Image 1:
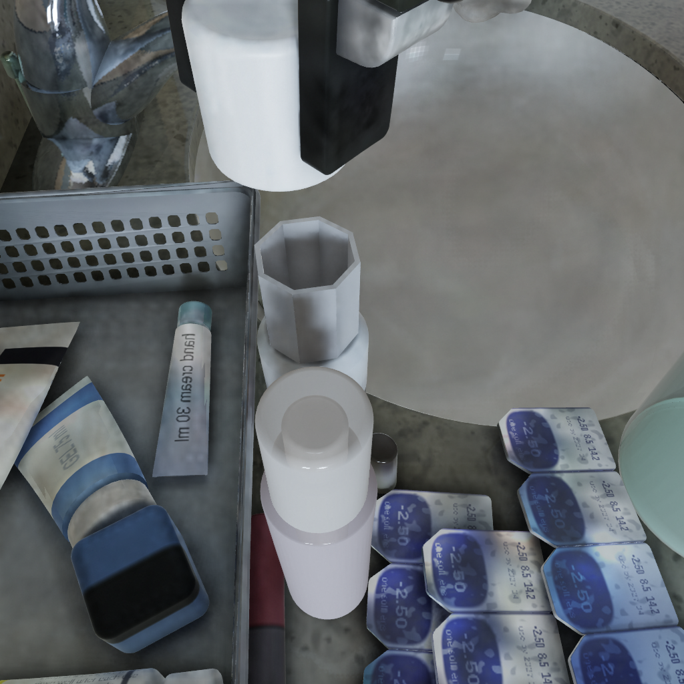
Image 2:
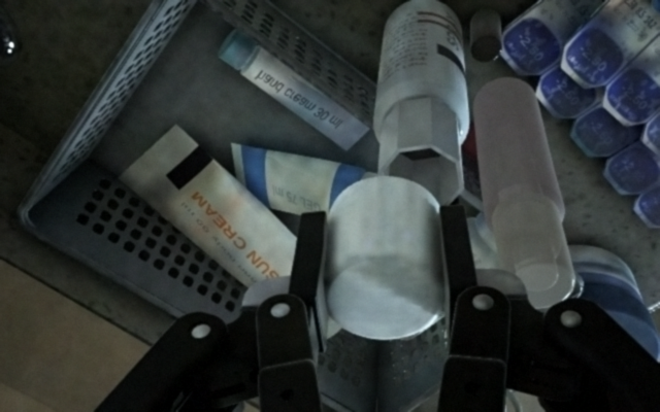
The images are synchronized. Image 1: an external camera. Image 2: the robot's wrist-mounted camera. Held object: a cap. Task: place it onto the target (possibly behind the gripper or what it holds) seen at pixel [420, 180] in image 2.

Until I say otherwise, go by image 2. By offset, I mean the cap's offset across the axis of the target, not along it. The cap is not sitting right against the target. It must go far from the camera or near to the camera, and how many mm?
Far from the camera, by 3.4 mm.
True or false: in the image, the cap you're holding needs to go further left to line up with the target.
False
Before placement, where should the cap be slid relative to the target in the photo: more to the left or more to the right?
It should be slid more to the right.
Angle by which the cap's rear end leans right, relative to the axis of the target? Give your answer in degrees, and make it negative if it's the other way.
1.1
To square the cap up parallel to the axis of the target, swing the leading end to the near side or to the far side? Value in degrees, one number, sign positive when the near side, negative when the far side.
-0.8
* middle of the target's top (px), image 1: (306, 253)
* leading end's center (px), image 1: (282, 146)
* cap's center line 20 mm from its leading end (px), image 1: (274, 68)
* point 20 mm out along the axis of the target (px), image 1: (302, 194)
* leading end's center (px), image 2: (385, 219)
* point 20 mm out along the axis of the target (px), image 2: (421, 217)
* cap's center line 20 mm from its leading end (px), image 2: (384, 264)
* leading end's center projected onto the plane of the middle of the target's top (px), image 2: (388, 171)
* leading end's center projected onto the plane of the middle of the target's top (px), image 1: (290, 226)
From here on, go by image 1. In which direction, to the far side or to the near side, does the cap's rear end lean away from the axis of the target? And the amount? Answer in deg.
1.4 deg to the near side
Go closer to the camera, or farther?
Closer.
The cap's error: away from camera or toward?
Away from the camera.
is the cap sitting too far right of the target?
no
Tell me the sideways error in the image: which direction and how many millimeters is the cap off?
Left, 3.9 mm
